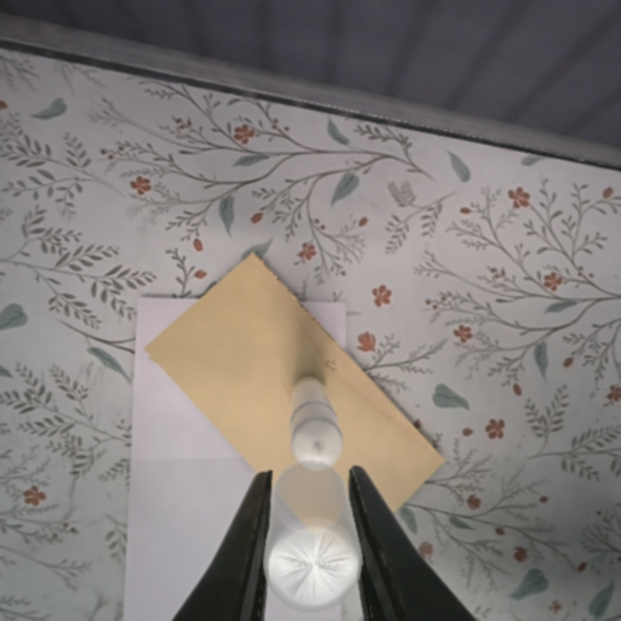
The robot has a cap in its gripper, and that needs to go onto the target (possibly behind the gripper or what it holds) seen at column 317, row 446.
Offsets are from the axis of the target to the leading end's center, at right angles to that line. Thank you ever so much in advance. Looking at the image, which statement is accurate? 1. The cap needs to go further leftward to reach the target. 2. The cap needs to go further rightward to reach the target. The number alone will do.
2
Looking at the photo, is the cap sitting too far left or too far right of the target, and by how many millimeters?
Too far left, 5 mm
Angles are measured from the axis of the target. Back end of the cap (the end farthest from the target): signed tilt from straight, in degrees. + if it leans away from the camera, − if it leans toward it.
3°
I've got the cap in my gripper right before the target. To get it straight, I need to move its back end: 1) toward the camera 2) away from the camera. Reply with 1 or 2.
1
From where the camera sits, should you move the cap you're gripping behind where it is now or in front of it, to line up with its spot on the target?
In front
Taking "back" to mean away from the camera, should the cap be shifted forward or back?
forward
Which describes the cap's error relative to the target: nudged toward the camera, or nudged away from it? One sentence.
It's nudged away from the camera.
